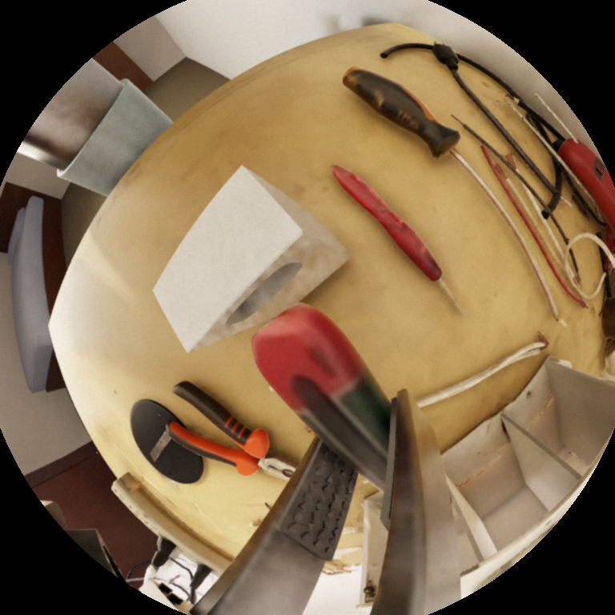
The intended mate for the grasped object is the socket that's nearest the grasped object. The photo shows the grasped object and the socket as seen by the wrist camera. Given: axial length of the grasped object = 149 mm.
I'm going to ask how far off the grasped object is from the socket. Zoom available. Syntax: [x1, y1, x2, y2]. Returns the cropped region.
[90, 190, 420, 520]
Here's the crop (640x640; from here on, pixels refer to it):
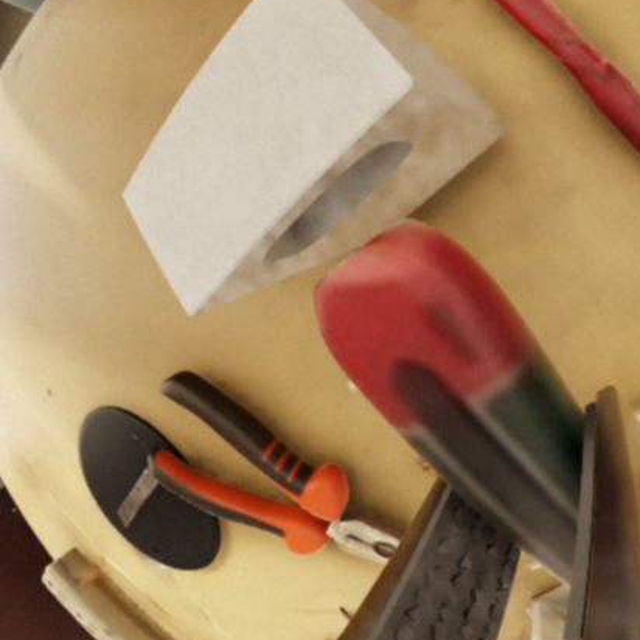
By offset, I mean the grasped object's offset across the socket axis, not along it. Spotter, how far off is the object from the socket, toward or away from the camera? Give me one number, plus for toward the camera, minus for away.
+3.3 mm
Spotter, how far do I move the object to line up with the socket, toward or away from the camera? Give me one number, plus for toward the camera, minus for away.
-3.3 mm
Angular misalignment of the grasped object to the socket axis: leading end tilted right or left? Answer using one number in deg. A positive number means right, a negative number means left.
-0.4
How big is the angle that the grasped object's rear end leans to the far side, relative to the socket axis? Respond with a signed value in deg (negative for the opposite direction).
4.8
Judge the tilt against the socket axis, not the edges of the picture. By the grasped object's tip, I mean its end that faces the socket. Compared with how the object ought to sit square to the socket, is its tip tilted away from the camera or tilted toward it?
Toward it
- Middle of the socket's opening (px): (336, 205)
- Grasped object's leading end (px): (358, 251)
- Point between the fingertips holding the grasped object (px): (553, 473)
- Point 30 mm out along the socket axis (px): (438, 339)
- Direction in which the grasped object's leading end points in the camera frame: [-0.61, -0.79, 0.00]
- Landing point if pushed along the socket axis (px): (325, 207)
